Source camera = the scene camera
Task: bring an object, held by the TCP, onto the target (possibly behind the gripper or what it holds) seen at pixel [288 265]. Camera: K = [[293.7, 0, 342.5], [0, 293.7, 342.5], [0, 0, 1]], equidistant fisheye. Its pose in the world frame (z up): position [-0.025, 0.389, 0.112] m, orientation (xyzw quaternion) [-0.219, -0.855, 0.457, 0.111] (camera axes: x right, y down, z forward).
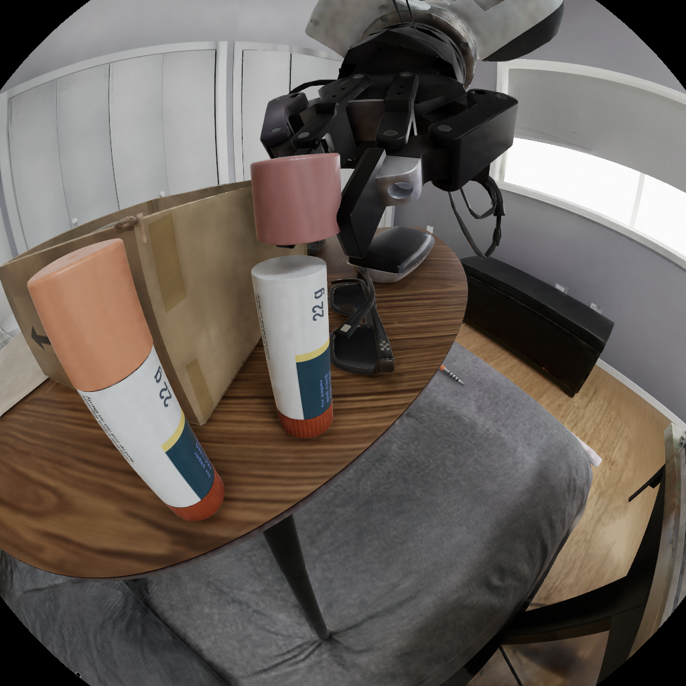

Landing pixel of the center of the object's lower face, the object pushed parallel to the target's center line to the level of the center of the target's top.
[302, 269]

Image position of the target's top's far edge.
[288, 255]

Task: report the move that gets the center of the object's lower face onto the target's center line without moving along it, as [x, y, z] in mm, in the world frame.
[2.6, -6.9, 0.0]

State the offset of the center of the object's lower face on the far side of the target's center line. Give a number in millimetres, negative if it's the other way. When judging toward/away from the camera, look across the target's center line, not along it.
-5.7

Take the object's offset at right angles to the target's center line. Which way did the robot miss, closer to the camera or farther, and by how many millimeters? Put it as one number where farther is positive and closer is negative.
-5.7 mm

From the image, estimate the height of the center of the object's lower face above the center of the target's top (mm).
13.3 mm

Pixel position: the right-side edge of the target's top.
[326, 262]

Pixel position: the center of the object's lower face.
[299, 231]

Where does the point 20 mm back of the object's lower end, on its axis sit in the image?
[293, 170]

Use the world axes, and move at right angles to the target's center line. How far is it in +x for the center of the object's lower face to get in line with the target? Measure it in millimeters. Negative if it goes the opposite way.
2.6

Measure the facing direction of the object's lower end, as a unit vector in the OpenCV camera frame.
[0.05, 0.79, 0.61]

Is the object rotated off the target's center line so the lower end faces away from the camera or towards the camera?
away

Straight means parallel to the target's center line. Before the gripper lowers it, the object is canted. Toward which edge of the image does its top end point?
Left

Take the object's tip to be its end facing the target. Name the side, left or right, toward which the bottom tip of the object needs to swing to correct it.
left

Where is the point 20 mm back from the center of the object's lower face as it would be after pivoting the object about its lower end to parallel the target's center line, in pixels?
[296, 170]
